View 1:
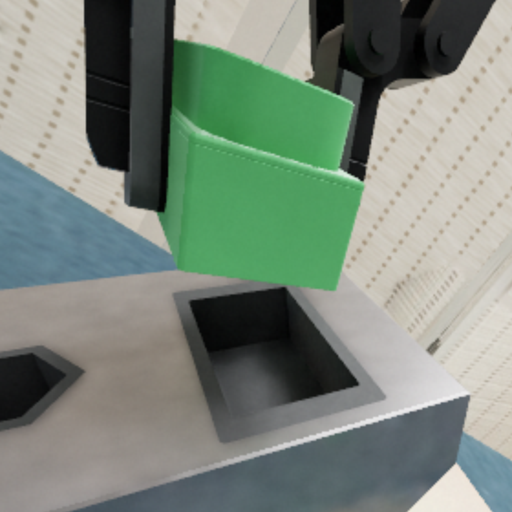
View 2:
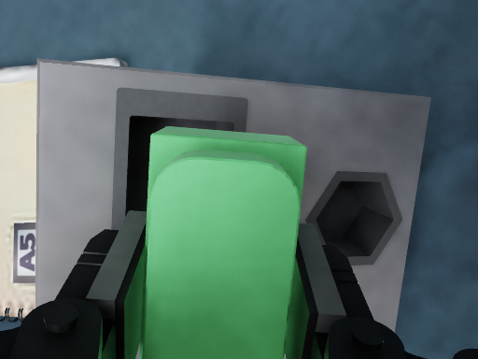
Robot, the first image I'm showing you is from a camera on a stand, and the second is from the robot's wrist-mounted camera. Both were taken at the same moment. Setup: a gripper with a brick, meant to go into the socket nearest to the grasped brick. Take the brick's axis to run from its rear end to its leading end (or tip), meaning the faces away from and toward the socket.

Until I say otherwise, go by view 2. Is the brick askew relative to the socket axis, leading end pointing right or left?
right
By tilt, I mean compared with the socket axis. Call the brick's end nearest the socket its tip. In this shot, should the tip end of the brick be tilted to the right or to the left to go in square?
It should be tilted to the left.
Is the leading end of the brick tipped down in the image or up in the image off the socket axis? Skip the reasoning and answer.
down
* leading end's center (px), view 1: (230,231)
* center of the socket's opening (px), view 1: (264,338)
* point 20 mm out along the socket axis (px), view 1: (256,273)
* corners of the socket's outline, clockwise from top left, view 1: (188,300), (285,286), (360,385), (231,417)
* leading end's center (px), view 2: (219,253)
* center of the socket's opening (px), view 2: (177,219)
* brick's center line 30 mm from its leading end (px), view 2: (217,303)
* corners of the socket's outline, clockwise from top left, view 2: (129,115), (234,122), (219,310), (120,316)
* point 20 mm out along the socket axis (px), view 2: (190,239)
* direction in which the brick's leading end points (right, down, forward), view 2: [-0.03, -0.18, 0.98]
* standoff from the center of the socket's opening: 31.5 mm
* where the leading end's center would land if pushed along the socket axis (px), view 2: (193,219)
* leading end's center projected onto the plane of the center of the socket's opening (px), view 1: (246,341)
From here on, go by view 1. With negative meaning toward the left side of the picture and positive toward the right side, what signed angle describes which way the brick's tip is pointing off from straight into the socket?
-16°
